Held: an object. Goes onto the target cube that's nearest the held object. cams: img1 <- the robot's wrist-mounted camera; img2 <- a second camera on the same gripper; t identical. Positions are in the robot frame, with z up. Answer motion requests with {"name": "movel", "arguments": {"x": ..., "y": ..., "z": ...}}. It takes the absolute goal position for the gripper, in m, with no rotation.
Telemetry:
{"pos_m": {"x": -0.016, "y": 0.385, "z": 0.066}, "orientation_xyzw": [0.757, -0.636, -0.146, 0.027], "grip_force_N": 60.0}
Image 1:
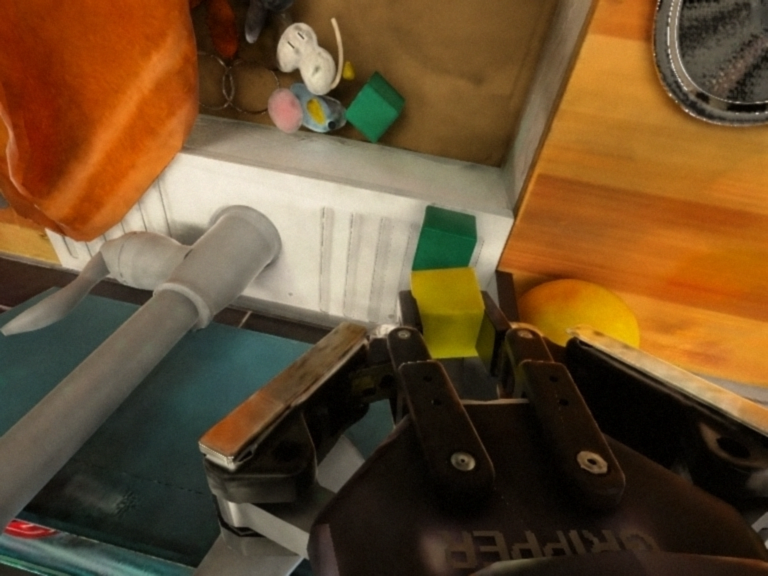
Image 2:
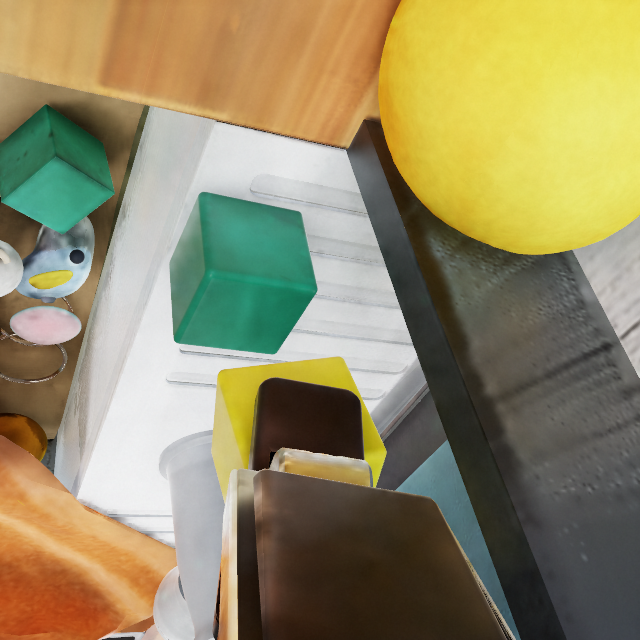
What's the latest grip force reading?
60.0 N

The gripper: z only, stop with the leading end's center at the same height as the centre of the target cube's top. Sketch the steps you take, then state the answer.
Now at {"x": -0.016, "y": 0.385, "z": 0.066}
Move by {"x": 0.000, "y": 0.000, "z": -0.026}
x: -0.016 + 0.000 = -0.016
y: 0.385 + 0.000 = 0.385
z: 0.066 - 0.026 = 0.040
Answer: {"name": "movel", "arguments": {"x": -0.016, "y": 0.385, "z": 0.040}}

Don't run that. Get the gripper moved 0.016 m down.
{"name": "movel", "arguments": {"x": -0.016, "y": 0.385, "z": 0.050}}
